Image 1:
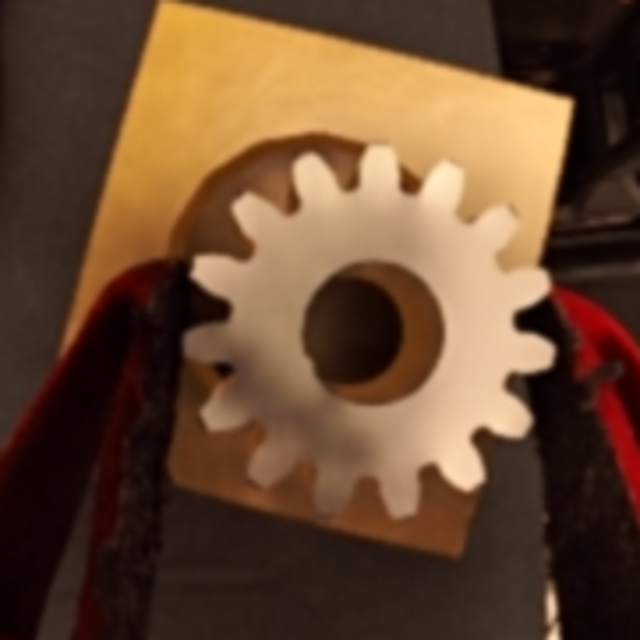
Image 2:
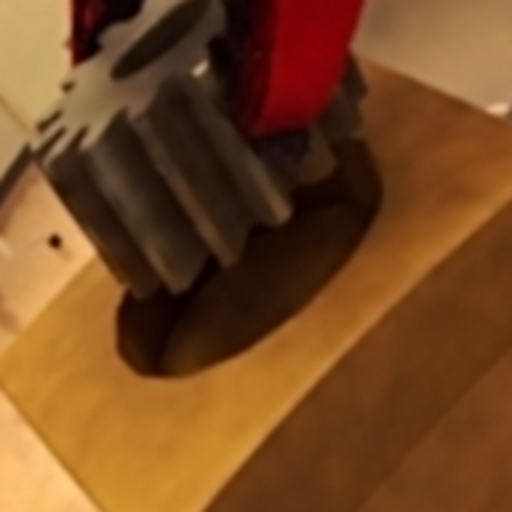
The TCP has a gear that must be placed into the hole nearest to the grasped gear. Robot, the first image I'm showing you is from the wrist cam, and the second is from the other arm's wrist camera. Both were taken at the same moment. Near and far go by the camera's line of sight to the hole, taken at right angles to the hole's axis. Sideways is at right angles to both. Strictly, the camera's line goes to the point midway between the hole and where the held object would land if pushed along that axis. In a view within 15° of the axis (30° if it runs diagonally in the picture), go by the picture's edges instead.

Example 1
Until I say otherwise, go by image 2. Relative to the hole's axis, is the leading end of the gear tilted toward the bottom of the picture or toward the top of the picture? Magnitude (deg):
up, 5 degrees

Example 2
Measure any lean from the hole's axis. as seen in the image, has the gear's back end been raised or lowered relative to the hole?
it's been lowered.

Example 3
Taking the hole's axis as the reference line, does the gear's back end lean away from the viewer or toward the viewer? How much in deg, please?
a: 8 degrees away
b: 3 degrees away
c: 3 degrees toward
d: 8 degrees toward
b

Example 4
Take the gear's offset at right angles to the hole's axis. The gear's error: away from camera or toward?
Away from the camera.

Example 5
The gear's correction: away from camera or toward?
Toward the camera.

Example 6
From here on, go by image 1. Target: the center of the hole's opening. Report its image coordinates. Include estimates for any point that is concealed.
(311, 281)

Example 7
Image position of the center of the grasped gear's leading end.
(349, 331)

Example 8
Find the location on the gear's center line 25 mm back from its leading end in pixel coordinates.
(374, 333)

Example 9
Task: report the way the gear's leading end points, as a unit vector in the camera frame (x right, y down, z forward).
[-0.02, 0.18, 0.98]

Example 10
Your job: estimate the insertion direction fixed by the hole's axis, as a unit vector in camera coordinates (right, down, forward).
[0.07, 0.13, 0.99]

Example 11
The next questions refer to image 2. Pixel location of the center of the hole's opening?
(244, 246)

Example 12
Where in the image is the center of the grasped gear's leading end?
(239, 177)

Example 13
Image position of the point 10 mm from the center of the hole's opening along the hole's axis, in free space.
(217, 191)

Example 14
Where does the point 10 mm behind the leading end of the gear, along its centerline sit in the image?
(207, 123)

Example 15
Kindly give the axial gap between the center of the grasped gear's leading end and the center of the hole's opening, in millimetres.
5 mm

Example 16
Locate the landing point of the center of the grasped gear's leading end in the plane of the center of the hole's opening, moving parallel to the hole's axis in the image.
(252, 206)

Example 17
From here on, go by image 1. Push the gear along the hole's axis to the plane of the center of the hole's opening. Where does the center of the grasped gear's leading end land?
(348, 329)

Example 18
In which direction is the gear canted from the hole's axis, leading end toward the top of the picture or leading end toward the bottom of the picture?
down
